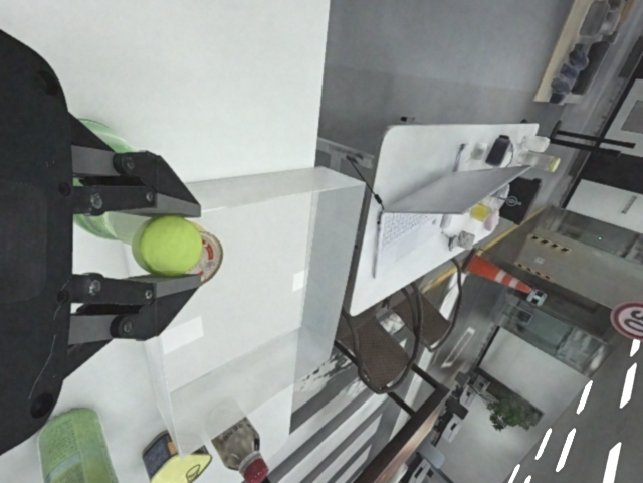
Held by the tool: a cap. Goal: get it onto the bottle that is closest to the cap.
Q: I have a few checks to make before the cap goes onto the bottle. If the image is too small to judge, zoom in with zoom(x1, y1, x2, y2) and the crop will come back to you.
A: zoom(80, 180, 210, 310)
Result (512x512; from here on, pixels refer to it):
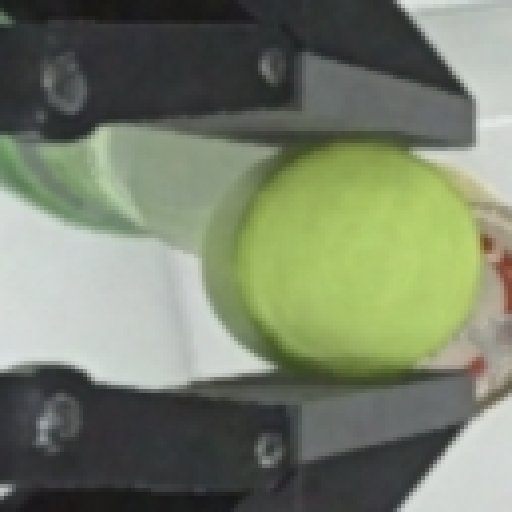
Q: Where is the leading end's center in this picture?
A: (332, 259)
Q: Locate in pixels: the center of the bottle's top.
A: (237, 177)
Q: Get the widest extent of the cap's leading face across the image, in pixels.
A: 248
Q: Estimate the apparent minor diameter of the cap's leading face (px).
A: 233
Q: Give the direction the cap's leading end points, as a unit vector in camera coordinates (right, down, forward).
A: [-0.74, 0.01, 0.68]
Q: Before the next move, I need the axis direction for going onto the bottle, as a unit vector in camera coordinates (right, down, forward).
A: [-0.67, -0.43, 0.61]
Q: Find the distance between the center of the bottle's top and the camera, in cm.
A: 19.6 cm
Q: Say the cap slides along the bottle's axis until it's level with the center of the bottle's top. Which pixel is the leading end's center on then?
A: (265, 177)
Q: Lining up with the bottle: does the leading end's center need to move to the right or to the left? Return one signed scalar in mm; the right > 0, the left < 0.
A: -3.4
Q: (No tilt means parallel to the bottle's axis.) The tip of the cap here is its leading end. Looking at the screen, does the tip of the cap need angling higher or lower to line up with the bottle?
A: Higher
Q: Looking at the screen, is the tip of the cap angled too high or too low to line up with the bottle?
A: Too low
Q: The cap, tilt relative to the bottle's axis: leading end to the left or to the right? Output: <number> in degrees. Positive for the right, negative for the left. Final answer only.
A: -10.3
